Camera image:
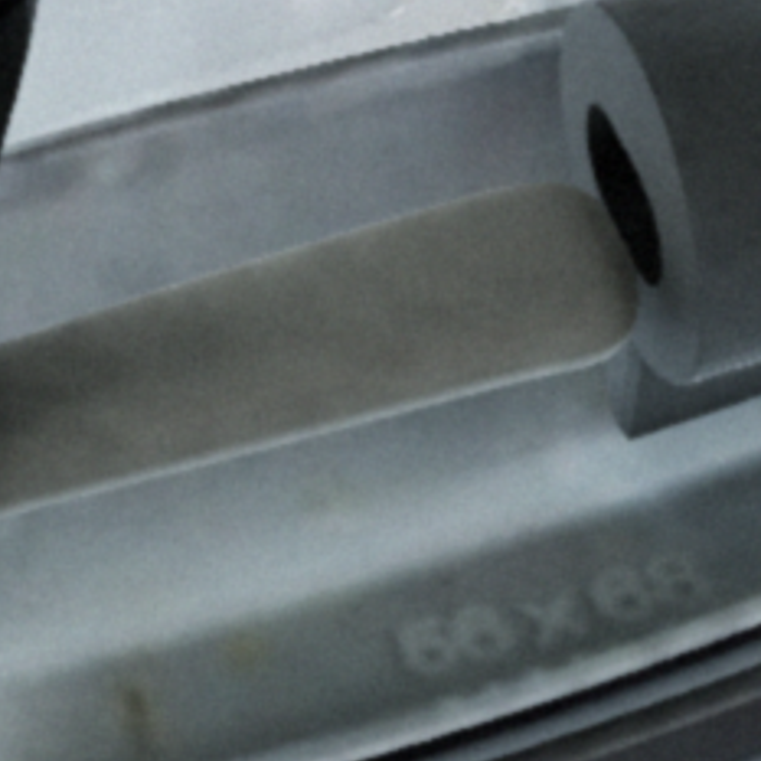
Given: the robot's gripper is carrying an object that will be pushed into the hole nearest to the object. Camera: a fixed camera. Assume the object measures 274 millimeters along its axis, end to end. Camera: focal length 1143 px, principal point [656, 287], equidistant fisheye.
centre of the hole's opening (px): [621, 194]
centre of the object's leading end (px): [621, 254]
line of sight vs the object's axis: 76.1 deg
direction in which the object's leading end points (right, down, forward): [0.92, -0.28, 0.26]
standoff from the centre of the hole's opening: 2 mm
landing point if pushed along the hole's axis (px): [636, 250]
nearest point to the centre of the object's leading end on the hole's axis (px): [606, 197]
